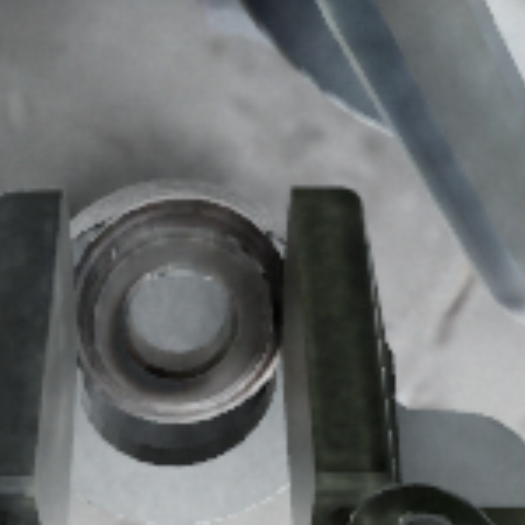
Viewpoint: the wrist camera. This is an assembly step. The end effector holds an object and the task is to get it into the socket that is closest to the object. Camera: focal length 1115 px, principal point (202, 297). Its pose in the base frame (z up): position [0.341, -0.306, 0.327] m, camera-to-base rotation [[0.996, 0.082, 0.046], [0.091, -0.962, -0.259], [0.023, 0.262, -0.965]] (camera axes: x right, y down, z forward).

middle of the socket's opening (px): (177, 373)
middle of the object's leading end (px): (179, 303)
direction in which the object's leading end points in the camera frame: [-0.02, -0.18, 0.98]
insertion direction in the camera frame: [-0.02, -0.26, 0.96]
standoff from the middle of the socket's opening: 12 mm
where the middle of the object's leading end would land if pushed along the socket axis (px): (179, 277)
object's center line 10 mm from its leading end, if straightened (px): (179, 328)
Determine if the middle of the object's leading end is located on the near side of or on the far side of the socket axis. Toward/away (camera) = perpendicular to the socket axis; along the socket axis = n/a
near side
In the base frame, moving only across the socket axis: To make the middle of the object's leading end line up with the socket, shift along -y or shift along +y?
-y
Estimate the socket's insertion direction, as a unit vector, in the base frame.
[0.00, 0.00, -1.00]
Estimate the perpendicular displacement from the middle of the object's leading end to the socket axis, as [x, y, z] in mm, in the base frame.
[0.8, -12.6, 0.0]
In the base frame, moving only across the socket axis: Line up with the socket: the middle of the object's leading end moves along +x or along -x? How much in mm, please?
1 mm +x
